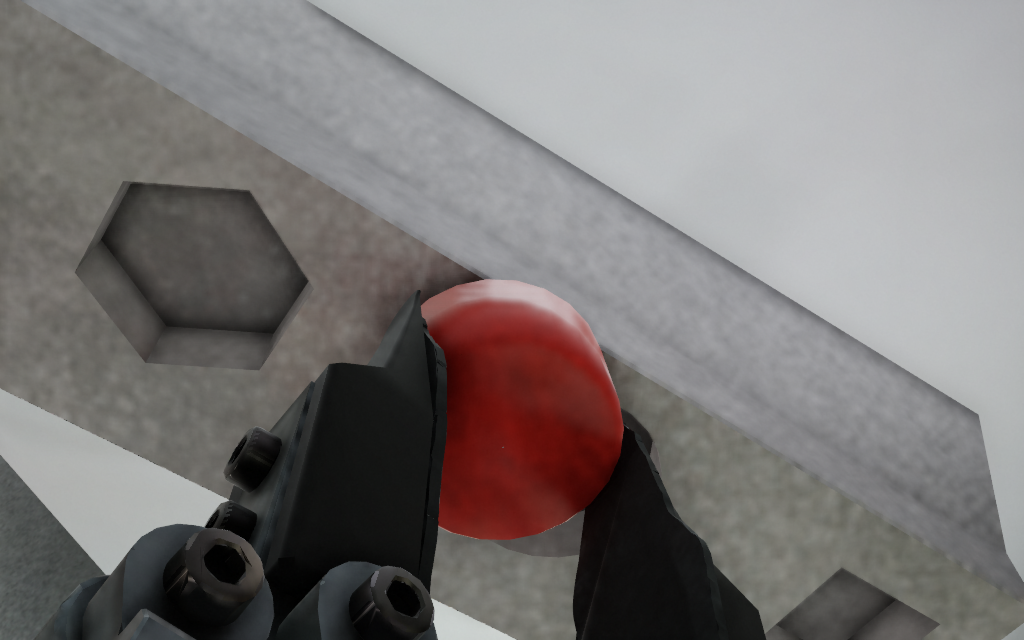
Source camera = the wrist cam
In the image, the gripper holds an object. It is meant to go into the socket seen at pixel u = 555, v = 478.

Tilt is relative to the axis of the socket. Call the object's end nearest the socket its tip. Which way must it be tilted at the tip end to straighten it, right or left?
right
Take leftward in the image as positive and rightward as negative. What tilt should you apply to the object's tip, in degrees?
-5°
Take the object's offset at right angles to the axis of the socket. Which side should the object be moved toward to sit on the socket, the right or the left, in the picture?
right
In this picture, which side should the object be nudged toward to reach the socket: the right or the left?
It should be nudged toward the right.
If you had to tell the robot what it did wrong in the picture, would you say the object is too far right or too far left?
I'd say it's too far left.
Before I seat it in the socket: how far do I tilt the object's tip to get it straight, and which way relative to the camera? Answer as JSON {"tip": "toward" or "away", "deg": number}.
{"tip": "toward", "deg": 6}
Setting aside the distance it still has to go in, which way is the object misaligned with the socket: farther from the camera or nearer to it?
Nearer
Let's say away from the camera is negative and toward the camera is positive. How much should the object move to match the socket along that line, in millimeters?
-22.5 mm
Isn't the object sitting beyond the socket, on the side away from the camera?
No
